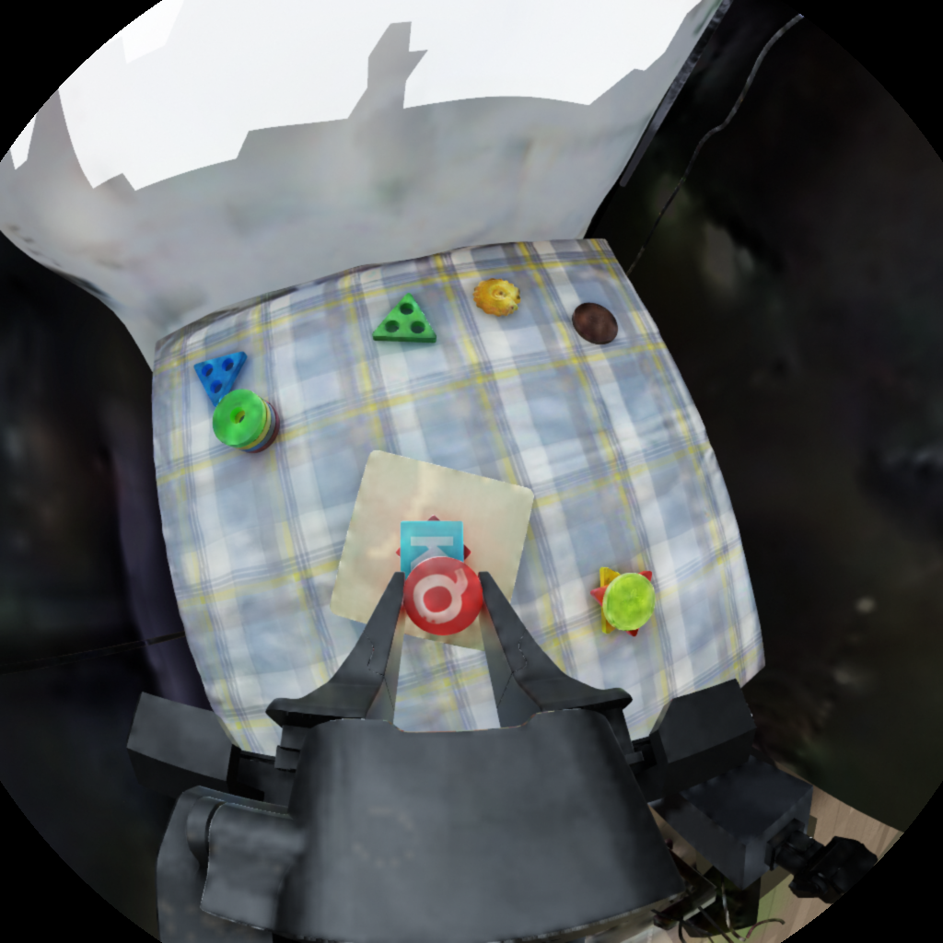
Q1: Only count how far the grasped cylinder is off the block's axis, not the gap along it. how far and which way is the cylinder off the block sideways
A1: 3.8 mm right
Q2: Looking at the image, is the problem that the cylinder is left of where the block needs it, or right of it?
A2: It's right of it.
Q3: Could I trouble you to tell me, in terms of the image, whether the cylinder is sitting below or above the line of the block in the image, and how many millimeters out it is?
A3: Below, 16.8 mm
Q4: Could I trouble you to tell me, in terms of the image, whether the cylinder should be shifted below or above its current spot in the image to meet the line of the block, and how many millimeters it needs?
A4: Above, 16.8 mm
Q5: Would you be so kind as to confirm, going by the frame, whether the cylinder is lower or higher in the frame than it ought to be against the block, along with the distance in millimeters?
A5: Lower, 16.8 mm
